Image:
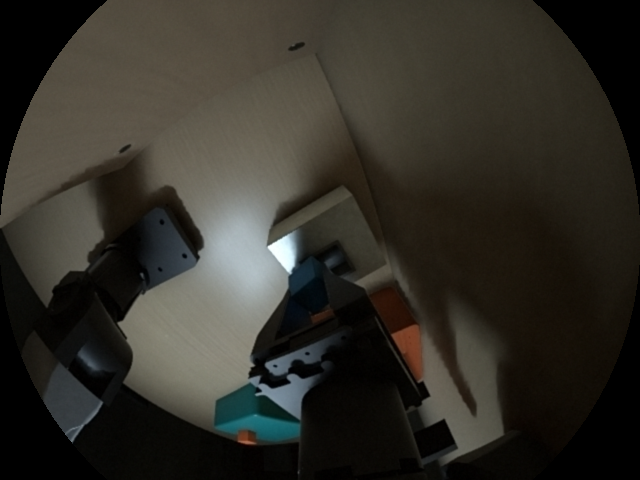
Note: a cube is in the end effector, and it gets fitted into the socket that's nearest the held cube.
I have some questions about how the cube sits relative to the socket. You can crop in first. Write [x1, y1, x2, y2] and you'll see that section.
[250, 200, 390, 340]
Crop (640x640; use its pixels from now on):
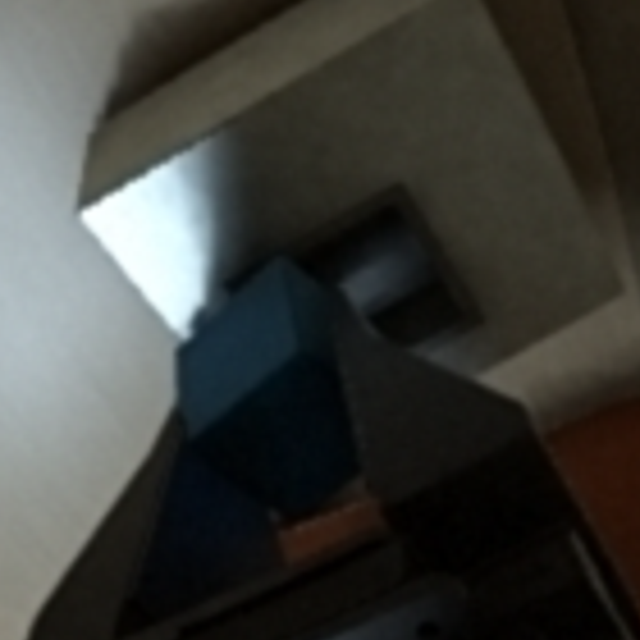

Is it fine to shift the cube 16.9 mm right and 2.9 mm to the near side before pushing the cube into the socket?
Not yet. Turn the cube 14° clockwise, as seen from its tail end. Then make that move, and guide it straight in.

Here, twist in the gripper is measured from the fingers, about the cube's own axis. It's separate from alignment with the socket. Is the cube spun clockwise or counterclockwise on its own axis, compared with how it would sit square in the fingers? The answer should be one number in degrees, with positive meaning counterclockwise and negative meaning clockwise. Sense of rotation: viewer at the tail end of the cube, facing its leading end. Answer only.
14
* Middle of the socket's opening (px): [358, 303]
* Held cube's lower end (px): [279, 342]
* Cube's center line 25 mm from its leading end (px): [294, 427]
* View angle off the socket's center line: 35°
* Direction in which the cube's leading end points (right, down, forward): [-0.14, -0.46, 0.87]
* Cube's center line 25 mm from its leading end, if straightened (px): [293, 426]
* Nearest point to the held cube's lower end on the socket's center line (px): [361, 311]
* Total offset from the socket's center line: 17.1 mm
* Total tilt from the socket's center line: 1°
